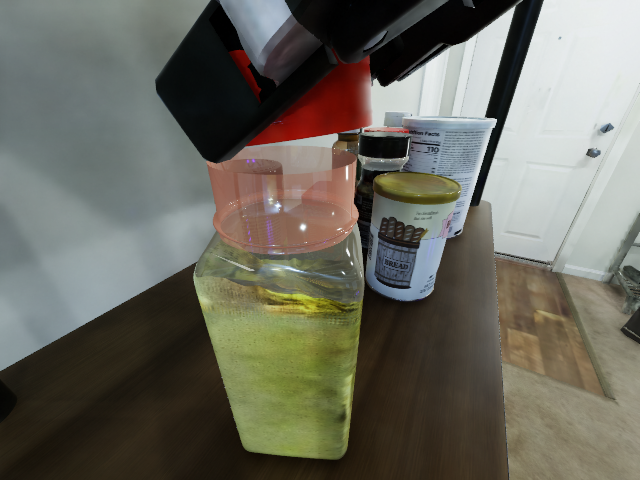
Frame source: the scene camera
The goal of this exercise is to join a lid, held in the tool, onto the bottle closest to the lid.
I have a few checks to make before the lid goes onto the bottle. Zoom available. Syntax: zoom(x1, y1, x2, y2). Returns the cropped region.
zoom(100, 0, 400, 300)
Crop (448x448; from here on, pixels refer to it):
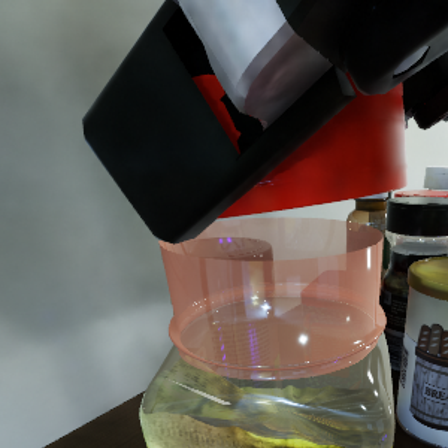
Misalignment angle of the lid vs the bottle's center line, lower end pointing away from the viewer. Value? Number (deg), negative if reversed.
-4
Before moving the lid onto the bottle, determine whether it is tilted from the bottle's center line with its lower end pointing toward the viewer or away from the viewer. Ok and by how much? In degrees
Toward, 4°
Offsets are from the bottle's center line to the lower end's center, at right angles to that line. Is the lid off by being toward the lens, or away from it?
Away from the lens, 5 mm.
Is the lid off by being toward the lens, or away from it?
Away from the lens, 5 mm.
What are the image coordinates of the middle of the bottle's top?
[279, 311]
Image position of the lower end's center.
[283, 203]
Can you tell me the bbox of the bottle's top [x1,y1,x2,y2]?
[167, 280, 385, 363]
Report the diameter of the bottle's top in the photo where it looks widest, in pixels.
219 px
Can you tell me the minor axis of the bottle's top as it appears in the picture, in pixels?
83 px
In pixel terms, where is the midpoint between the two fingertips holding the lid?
[218, 188]
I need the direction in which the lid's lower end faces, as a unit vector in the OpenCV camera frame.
[0.13, 0.90, 0.43]
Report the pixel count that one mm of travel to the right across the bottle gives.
4.1
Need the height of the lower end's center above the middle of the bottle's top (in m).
0.024 m
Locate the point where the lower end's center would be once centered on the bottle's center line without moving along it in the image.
[272, 205]
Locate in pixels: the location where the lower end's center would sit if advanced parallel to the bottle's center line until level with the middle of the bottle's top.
[289, 304]
